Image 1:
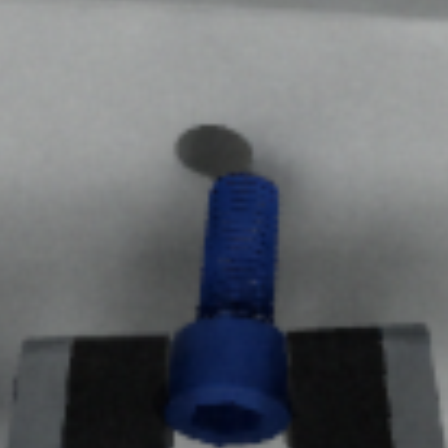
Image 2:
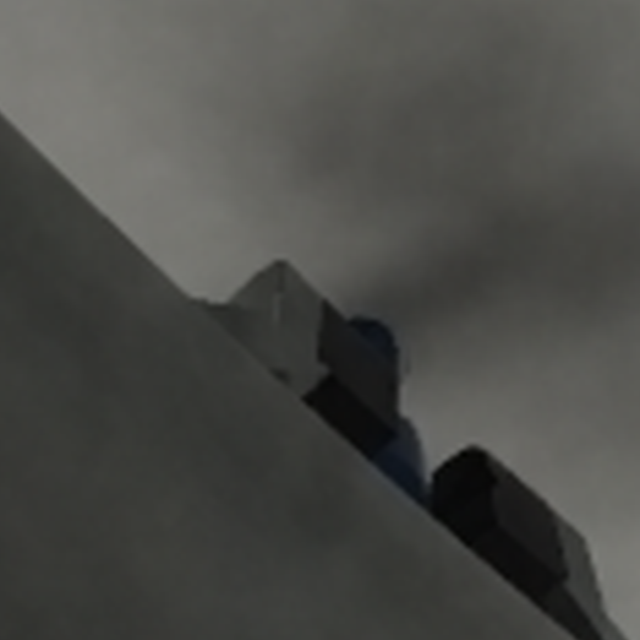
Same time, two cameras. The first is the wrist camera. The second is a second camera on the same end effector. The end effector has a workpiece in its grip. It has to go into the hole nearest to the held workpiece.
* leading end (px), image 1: [244, 191]
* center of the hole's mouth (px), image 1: [213, 152]
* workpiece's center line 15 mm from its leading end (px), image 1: [235, 302]
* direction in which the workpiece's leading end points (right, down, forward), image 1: [0.01, -0.70, 0.72]
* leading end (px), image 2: [359, 349]
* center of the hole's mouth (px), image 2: [367, 367]
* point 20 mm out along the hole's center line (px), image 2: [361, 478]
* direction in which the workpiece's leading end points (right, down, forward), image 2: [-0.01, -0.28, 0.96]
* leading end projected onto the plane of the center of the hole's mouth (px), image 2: [360, 332]
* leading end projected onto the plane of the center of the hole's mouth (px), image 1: [247, 169]

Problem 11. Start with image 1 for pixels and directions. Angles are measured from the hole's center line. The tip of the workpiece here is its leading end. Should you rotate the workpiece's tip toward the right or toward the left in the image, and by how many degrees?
Toward the right, 2°

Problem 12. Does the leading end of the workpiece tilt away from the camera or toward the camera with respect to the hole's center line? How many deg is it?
toward, 4 degrees

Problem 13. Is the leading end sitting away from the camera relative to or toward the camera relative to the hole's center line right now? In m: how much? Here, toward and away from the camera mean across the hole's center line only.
away, 0.002 m
